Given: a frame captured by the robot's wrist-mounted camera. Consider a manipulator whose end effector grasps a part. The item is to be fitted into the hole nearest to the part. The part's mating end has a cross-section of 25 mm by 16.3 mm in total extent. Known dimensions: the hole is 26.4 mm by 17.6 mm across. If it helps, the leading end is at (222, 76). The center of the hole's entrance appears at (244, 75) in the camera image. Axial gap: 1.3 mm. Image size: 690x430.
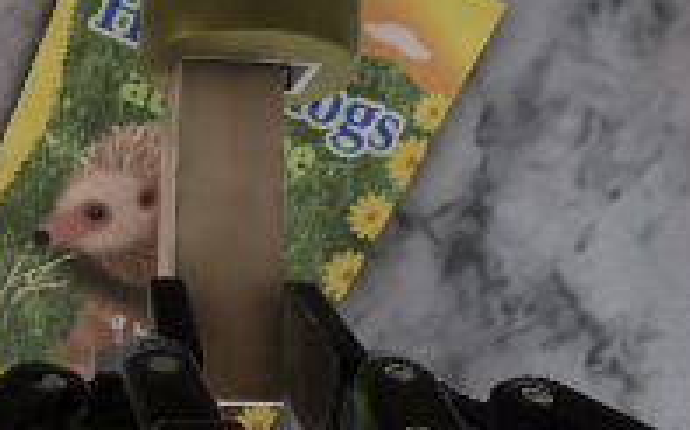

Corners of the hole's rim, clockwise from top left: (194, 57), (310, 65), (290, 91), (184, 83)
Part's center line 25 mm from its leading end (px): (223, 176)
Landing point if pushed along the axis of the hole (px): (223, 70)
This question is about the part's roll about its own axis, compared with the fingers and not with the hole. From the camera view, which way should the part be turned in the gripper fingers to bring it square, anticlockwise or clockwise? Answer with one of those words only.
anticlockwise
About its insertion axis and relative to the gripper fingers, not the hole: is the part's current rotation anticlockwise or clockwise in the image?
clockwise
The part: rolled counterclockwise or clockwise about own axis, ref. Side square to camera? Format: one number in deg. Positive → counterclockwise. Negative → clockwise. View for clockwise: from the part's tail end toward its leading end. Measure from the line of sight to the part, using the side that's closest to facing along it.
-18.3
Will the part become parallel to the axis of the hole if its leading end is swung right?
Yes
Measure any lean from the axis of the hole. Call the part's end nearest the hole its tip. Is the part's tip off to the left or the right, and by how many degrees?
The left, 3.7°
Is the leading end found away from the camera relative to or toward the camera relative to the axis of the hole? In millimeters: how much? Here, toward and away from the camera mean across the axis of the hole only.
Can't tell exactly from this view: somewhere between 6.0 mm toward and 4.0 mm away. I'd look again from closer, or from another side.
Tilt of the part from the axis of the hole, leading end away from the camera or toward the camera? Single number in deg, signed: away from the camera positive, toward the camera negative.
4.0
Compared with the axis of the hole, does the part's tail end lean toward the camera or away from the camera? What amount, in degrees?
4.0° toward
